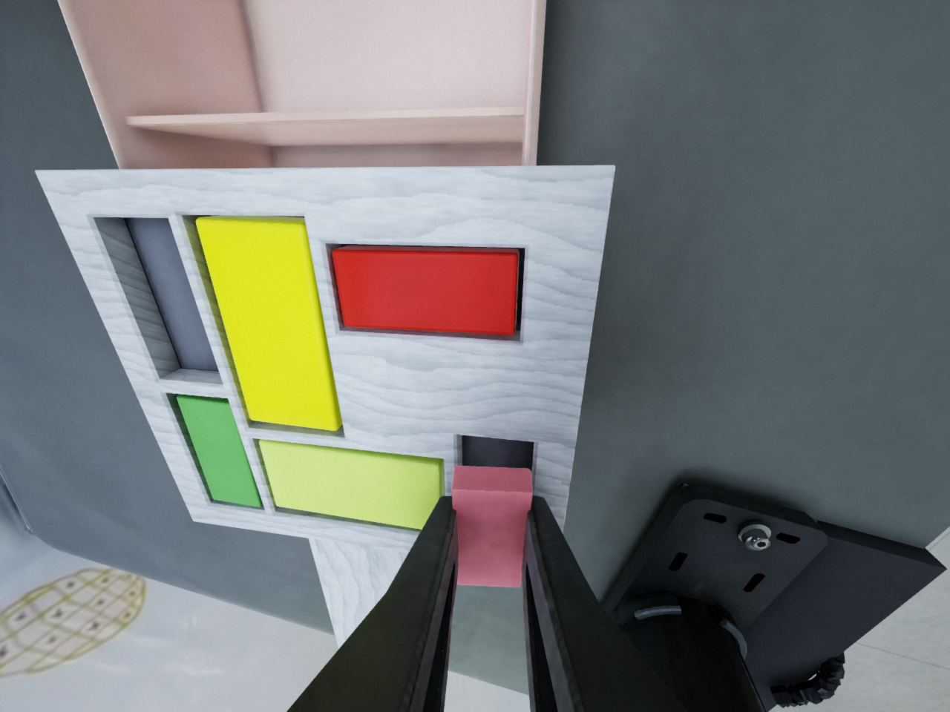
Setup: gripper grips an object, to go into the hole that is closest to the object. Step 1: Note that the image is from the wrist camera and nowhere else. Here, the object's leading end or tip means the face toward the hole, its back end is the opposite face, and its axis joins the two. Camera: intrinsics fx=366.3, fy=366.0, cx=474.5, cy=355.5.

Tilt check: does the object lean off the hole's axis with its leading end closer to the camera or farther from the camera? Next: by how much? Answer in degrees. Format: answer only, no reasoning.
closer, 6 degrees
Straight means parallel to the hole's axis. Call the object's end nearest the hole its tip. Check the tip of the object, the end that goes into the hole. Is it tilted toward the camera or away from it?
Toward the camera
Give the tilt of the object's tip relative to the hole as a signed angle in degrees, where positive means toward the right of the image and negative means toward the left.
-7°
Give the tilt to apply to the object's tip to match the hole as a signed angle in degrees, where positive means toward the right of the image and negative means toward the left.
+7°
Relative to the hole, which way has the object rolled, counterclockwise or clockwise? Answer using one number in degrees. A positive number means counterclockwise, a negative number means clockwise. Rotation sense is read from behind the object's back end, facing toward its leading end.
-1
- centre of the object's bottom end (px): [490, 518]
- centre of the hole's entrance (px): [493, 502]
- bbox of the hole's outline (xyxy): [454, 434, 536, 560]
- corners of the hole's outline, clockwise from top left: [454, 434], [536, 442], [526, 560], [458, 550]
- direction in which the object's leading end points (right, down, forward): [0.05, -0.53, 0.85]
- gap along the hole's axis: 6 mm
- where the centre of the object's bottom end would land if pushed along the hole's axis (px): [492, 502]
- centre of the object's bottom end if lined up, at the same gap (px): [490, 519]
